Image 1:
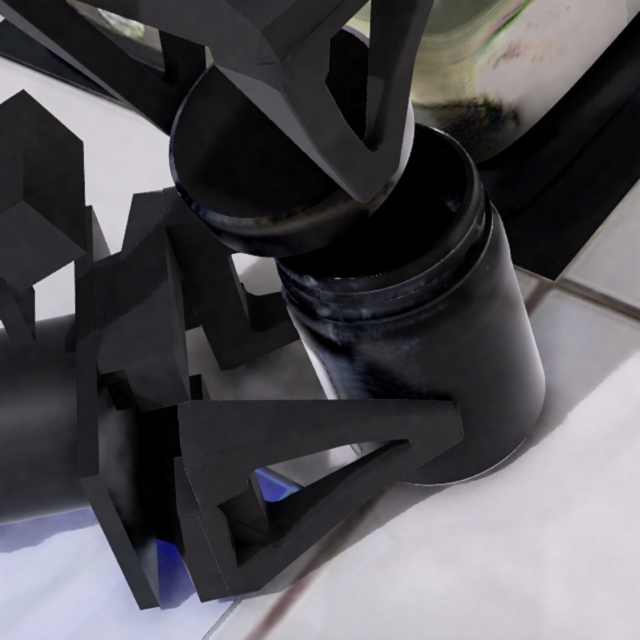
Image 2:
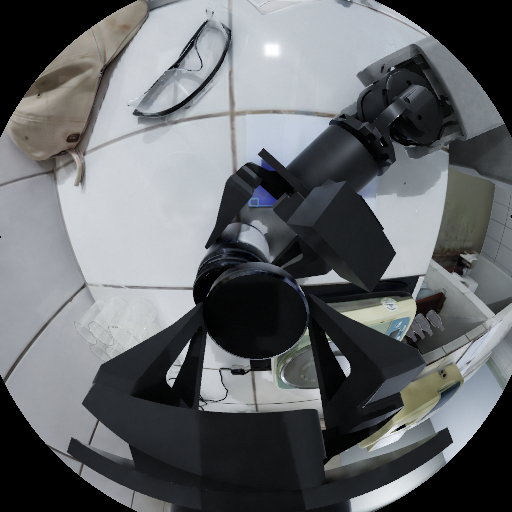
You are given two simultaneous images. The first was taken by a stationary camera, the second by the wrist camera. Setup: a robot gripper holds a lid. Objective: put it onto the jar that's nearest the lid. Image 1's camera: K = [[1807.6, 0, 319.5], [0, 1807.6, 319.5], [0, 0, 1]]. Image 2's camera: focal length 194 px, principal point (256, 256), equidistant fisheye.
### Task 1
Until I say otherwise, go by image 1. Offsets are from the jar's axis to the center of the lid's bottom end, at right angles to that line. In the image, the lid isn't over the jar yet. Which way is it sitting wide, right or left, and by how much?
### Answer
Left, 12.4 mm

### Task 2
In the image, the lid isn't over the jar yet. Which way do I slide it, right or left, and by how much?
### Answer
Right, 12.4 mm

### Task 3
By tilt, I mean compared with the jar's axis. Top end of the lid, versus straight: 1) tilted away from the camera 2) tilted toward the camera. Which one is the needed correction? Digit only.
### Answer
1

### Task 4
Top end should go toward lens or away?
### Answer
away

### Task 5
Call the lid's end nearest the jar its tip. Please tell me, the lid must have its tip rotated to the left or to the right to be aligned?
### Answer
To the left.

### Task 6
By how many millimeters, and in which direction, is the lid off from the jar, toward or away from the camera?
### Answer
13.5 mm away from the camera
